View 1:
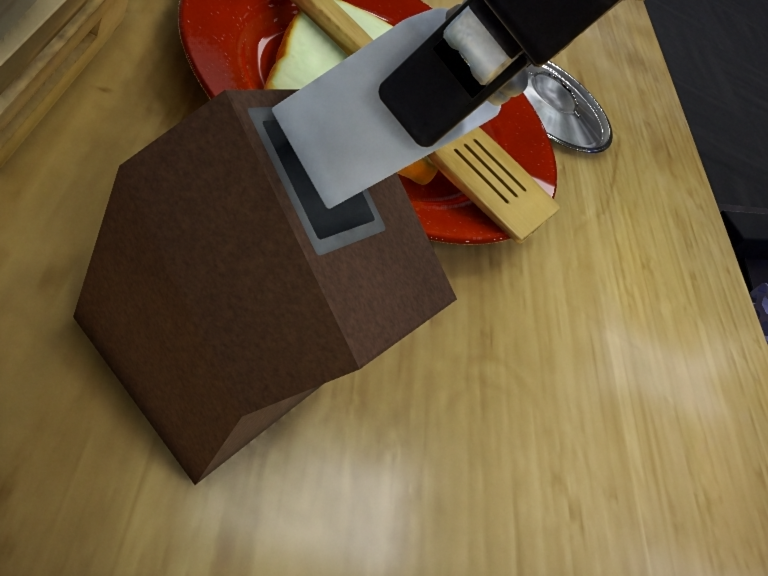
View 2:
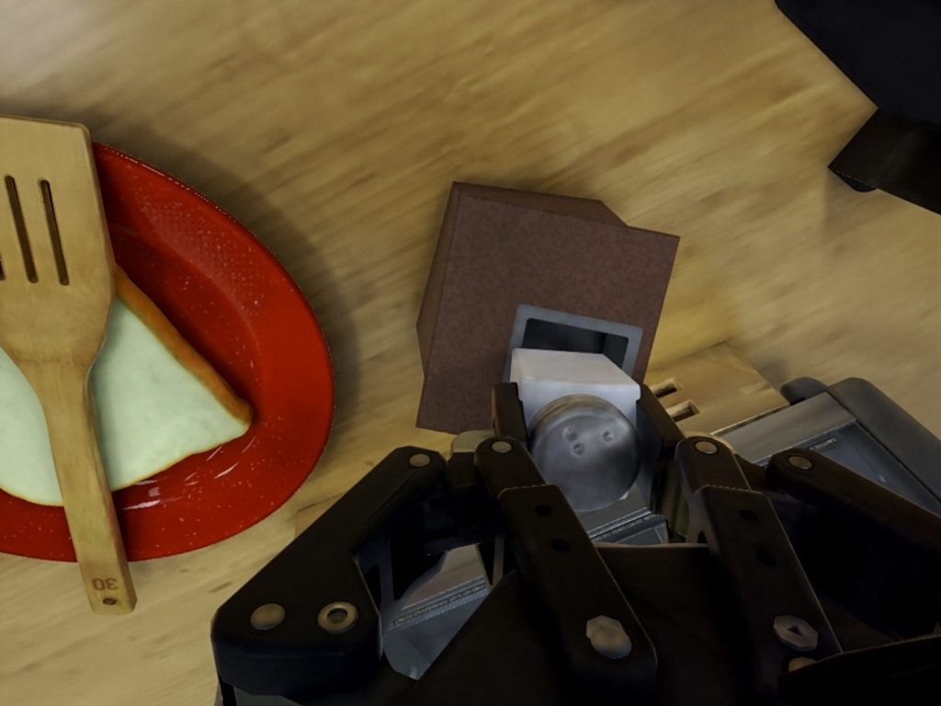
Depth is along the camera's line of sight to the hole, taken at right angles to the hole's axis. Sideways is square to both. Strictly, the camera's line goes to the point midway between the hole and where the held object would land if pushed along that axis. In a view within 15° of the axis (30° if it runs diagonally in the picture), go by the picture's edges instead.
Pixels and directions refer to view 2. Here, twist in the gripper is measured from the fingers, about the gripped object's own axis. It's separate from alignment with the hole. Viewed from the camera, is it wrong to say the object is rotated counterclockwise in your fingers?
Yes
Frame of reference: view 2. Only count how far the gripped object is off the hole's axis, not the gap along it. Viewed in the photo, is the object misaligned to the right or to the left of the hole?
Left
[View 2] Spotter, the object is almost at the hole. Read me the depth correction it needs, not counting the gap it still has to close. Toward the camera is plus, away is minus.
+3.1 mm
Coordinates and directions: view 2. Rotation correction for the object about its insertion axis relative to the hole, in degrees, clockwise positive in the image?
+7
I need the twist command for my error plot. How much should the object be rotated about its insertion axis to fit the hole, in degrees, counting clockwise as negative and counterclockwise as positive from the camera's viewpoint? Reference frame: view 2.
-7°
